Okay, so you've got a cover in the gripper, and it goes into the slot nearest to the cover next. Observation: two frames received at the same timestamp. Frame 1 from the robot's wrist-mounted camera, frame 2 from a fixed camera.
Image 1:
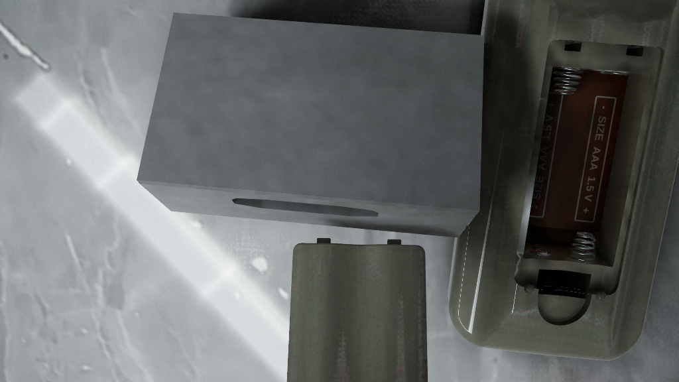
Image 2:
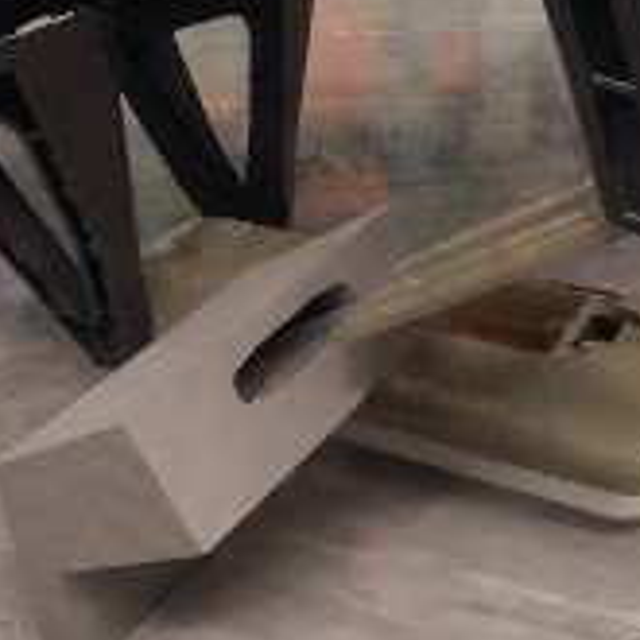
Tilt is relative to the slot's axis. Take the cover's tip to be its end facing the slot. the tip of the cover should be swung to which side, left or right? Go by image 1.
right

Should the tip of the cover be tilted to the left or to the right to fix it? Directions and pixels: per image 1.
The tip should be tilted to the right.
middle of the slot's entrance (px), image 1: [305, 207]
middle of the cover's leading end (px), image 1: [359, 237]
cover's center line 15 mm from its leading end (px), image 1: [357, 319]
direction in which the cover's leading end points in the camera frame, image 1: [0.02, -0.96, 0.28]
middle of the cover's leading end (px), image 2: [368, 302]
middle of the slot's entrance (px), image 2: [298, 340]
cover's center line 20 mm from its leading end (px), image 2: [484, 256]
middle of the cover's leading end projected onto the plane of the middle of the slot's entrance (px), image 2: [345, 311]
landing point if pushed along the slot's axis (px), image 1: [361, 214]

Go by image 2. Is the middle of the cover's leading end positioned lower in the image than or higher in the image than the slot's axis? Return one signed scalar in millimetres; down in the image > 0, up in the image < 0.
-1.4

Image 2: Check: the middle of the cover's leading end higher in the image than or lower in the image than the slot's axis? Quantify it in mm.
1.4 mm higher

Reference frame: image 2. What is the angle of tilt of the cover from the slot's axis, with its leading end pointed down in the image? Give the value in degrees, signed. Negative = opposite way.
0
